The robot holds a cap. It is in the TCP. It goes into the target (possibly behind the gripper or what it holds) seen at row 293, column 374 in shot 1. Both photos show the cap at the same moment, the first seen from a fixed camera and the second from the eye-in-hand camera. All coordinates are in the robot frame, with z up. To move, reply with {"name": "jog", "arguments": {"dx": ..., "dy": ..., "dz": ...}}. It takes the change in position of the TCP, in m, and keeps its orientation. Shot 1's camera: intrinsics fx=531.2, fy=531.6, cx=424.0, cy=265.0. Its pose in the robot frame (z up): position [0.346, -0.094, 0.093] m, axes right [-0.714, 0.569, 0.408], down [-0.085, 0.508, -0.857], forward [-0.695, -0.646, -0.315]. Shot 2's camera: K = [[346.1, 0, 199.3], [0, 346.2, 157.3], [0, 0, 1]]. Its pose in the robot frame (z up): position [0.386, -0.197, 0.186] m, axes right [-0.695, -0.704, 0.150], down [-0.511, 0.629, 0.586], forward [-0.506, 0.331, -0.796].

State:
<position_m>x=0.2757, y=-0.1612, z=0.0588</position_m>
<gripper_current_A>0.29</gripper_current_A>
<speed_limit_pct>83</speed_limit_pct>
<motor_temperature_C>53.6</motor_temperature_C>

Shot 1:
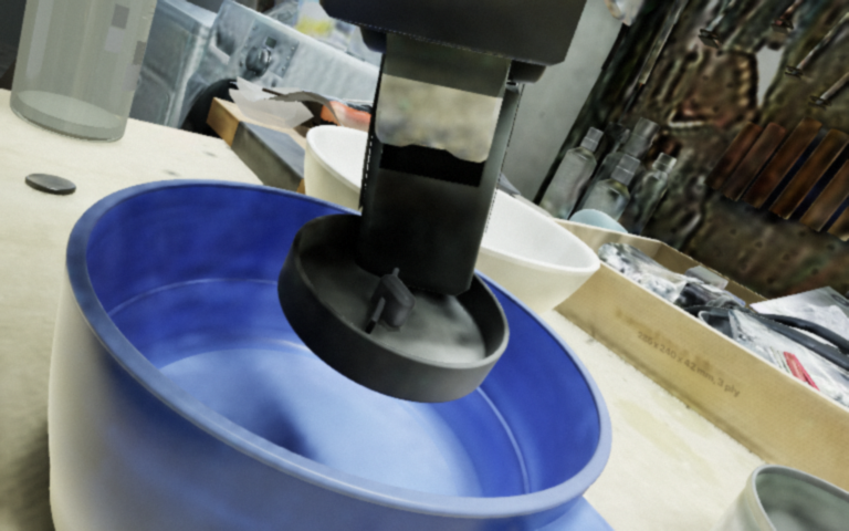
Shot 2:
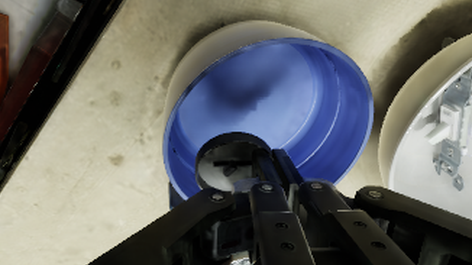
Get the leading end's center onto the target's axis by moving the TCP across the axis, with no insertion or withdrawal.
{"name": "jog", "arguments": {"dx": -0.0109, "dy": -0.0168, "dz": 0.0000}}
